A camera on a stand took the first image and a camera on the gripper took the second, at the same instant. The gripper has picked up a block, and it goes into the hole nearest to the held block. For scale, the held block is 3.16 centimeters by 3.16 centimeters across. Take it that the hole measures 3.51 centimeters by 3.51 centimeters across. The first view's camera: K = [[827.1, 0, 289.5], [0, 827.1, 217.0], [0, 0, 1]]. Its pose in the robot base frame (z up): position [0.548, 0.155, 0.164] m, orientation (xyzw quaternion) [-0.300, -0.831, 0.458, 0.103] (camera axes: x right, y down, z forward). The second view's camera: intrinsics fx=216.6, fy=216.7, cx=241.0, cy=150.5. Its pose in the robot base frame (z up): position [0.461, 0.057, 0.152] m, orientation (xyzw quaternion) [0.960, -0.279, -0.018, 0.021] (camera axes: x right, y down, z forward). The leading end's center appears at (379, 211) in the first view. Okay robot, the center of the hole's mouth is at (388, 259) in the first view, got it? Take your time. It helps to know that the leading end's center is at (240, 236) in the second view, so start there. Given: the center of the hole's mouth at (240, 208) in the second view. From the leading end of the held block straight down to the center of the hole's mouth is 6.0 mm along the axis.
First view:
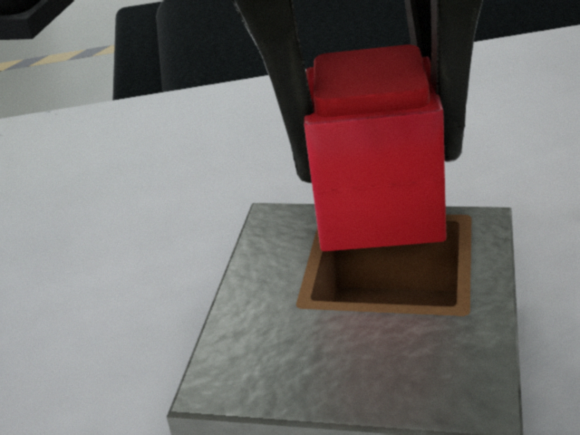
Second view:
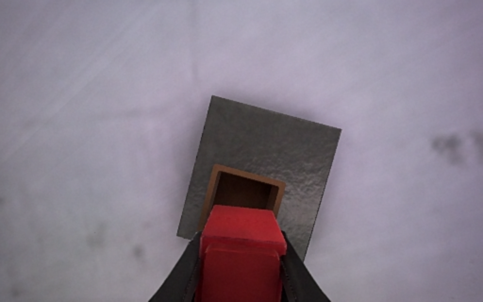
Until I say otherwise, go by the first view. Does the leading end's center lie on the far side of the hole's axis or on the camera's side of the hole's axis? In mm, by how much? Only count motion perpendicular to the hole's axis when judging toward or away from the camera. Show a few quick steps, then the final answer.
The first view: leading end at (379, 211), hole at (388, 259)
The second view: leading end at (240, 236), hole at (240, 208)
Let g be the gap along the axis, d the offset away from the first view's camera, and s the offset to the right in the first view
s ≈ -1.7 mm
In the first view it looks 12.7 mm out along the axis: 0.79 g + 0.61 d = 12.7
In the second view it looks 14.4 mm out along the axis: 0.31 g + 0.95 d - 0.05 s = 14.4
Solving: g = 5.9 mm, d = 13.1 mm
Final answer: 13.1 mm to the far side
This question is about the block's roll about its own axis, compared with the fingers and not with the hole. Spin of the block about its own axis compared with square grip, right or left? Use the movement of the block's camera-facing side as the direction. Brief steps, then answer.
Across its leading end, its midline runs from (320, 216) to (439, 206)
Square in the fingers, that would run from (320, 220) to (438, 202)
So it's rolled about 6° left
Final answer: left
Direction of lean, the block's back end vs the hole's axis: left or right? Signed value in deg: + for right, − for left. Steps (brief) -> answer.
Leading end at (379, 211)
30 mm back along its center line: (371, 110)
If it were straight, that would be at (374, 110)
The difference has a component of 2.5 px left
At about 4.1 px/mm, that's 2.5 / 4.1 = 0.6 mm
Its back end leans asin(0.6 / 30) = 1° that way, so its leading end points right
Final answer: -1
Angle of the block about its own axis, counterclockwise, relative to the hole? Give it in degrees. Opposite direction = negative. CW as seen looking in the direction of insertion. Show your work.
Across its leading end, its midline runs from (320, 216) to (439, 206)
Matched to the hole, that would run from (321, 211) to (439, 211)
So it's rolled about 9° counterclockwise
Final answer: 9
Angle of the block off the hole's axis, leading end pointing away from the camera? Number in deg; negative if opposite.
0
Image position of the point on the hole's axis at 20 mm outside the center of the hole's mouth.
(385, 193)
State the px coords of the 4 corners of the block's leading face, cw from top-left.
(320, 184), (432, 174), (446, 241), (320, 252)
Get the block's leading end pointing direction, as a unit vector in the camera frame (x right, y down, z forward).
[0.12, 0.82, 0.56]
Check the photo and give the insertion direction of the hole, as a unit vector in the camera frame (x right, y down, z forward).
[0.10, 0.82, 0.56]
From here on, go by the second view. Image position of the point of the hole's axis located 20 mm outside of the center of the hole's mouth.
(239, 222)
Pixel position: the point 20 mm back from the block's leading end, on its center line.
(240, 256)
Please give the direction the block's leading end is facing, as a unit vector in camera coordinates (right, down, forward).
[0.00, -0.05, 1.00]
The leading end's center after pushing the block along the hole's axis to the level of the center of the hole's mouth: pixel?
(240, 231)
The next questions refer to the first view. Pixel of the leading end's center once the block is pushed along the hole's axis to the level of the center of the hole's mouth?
(380, 229)
